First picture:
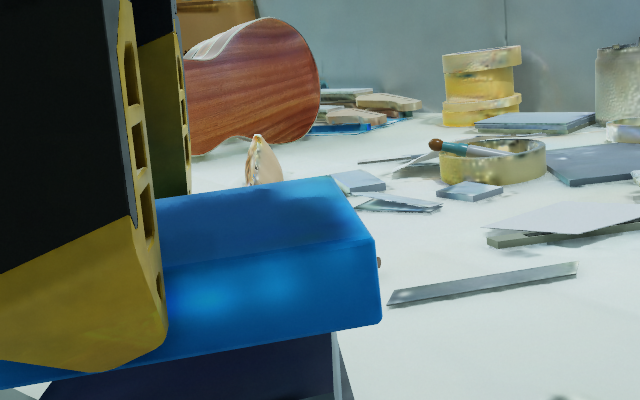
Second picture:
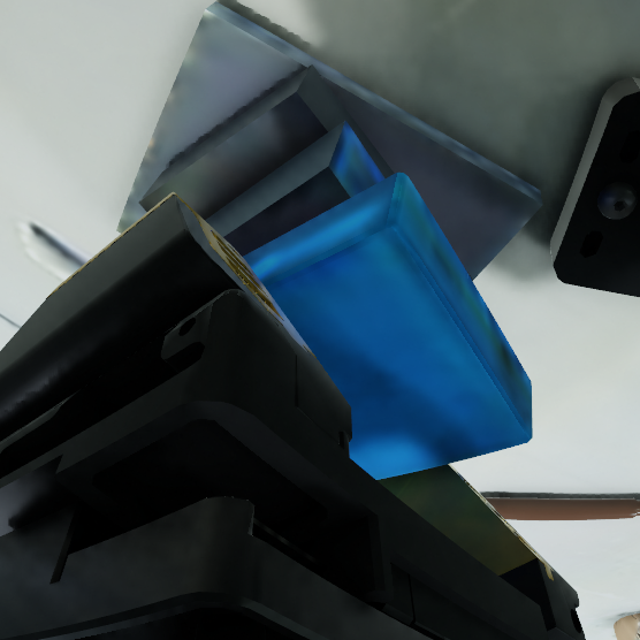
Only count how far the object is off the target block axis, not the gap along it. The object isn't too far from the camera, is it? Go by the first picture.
Yes, it is.
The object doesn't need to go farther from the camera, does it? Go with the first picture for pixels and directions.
No, it doesn't.
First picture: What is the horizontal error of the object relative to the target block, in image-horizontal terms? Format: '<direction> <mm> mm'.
left 7 mm
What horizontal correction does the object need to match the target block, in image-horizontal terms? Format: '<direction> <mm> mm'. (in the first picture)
right 7 mm
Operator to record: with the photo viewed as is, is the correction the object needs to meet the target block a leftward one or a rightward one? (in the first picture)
Rightward
